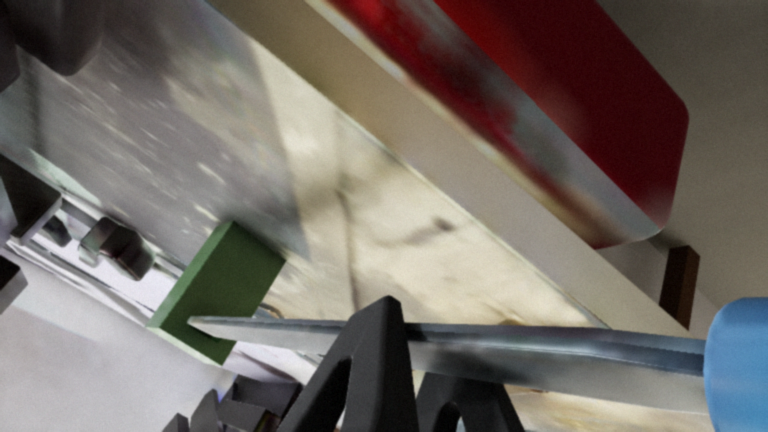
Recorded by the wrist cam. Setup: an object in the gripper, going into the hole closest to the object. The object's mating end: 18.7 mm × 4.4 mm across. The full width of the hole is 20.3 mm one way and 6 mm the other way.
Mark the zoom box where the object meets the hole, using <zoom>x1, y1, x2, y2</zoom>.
<zoom>150, 250, 270, 370</zoom>
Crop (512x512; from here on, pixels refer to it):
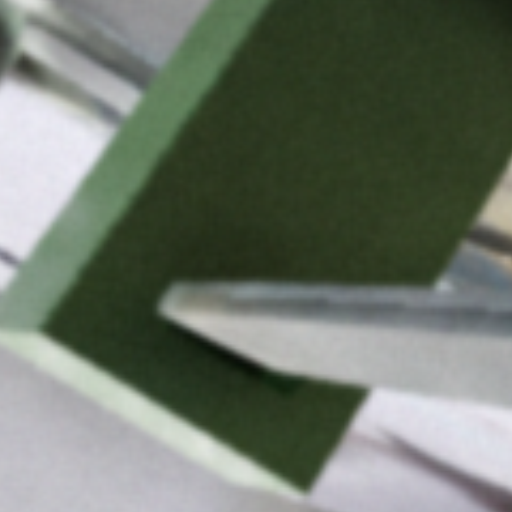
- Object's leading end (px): [228, 327]
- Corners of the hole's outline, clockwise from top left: [190, 280], [316, 361], [291, 402], [162, 321]
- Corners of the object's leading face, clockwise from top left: [173, 278], [299, 343], [281, 374], [154, 311]
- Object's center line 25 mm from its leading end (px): [279, 332]
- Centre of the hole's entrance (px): [241, 342]
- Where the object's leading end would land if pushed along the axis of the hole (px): [210, 326]
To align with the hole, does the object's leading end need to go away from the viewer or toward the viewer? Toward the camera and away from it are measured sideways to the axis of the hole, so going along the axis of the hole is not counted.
Away
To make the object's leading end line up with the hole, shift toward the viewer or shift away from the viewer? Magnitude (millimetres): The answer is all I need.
4.3 mm away
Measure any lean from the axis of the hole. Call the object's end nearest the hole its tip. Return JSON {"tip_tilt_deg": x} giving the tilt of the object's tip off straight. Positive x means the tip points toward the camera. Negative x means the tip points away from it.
{"tip_tilt_deg": -5.8}
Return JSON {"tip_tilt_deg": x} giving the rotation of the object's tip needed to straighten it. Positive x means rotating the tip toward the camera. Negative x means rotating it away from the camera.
{"tip_tilt_deg": 5.8}
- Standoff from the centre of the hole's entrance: 6.6 mm
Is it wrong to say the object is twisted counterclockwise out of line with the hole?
No
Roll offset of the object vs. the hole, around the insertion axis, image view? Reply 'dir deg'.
ccw 4.6
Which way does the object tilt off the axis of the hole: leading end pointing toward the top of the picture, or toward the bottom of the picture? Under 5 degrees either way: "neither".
neither
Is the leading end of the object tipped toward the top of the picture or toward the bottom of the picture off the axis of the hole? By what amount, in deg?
0.7 degrees up
